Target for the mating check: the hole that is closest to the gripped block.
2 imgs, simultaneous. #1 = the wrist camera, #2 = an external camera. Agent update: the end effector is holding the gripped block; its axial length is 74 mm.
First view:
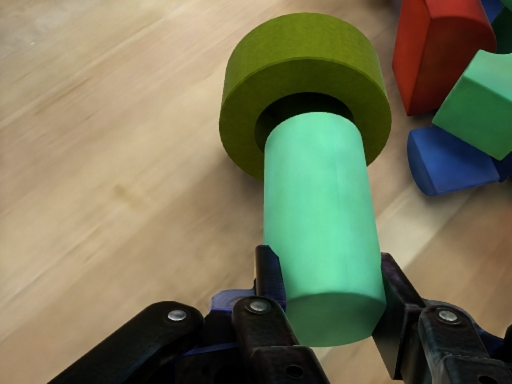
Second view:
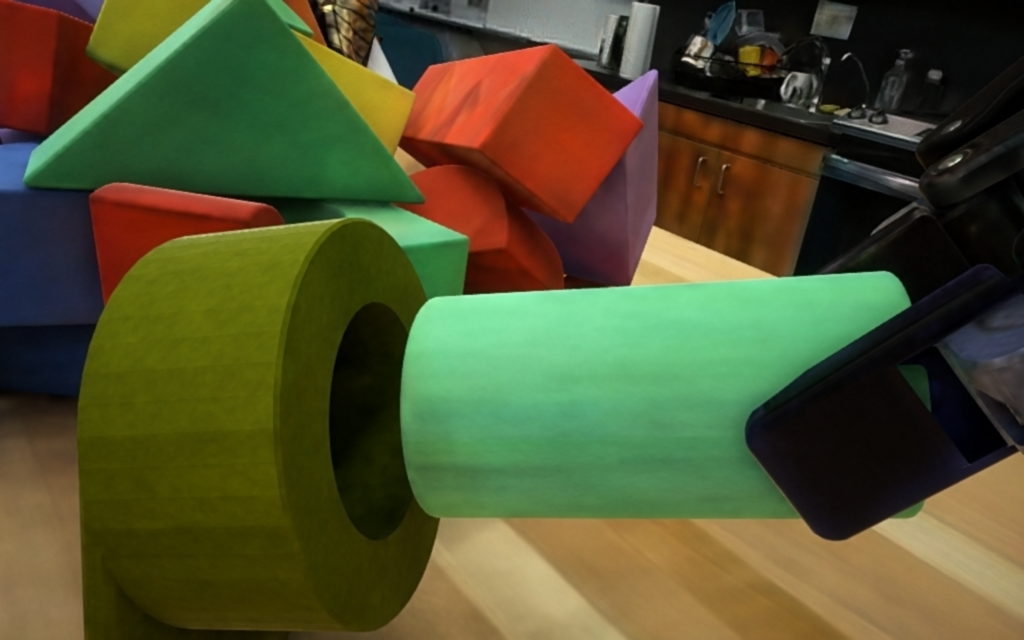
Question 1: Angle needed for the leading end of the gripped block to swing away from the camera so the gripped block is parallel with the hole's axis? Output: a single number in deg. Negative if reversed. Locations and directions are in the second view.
2
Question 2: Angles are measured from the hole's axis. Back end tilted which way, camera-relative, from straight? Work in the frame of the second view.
Away from the camera.
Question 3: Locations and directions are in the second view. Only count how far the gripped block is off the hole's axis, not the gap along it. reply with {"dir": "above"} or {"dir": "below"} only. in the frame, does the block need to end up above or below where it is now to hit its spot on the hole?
{"dir": "below"}
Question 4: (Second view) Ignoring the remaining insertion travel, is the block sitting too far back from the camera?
Yes.
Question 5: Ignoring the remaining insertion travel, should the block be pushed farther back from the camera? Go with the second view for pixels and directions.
No.
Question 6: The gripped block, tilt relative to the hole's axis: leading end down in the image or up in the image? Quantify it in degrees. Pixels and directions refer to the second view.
1° up
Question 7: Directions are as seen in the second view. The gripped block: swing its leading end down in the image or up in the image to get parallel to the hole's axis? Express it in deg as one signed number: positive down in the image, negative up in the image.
1
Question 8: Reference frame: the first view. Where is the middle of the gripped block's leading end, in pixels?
[312, 146]
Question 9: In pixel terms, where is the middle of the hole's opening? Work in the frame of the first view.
[304, 131]
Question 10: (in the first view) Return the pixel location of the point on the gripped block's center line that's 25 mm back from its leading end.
[316, 195]
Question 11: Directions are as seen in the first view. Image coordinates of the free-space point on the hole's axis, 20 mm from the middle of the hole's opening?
[305, 167]
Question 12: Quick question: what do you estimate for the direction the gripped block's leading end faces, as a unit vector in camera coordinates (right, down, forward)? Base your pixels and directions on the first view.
[0.02, -0.76, 0.65]
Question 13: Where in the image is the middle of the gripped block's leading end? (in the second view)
[435, 405]
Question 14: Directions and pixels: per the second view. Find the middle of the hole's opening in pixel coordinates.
[382, 418]
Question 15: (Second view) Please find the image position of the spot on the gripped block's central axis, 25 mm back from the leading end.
[580, 400]
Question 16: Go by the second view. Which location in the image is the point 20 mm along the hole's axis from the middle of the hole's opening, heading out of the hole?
[495, 412]
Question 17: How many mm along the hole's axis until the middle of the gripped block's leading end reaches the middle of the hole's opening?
8.7 mm
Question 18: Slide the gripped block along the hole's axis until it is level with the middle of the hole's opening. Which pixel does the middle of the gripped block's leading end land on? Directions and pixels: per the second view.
[387, 407]
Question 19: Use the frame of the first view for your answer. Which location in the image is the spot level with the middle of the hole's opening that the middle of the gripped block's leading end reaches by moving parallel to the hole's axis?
[311, 131]
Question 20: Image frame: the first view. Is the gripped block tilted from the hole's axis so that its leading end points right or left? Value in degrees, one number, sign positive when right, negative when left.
-1
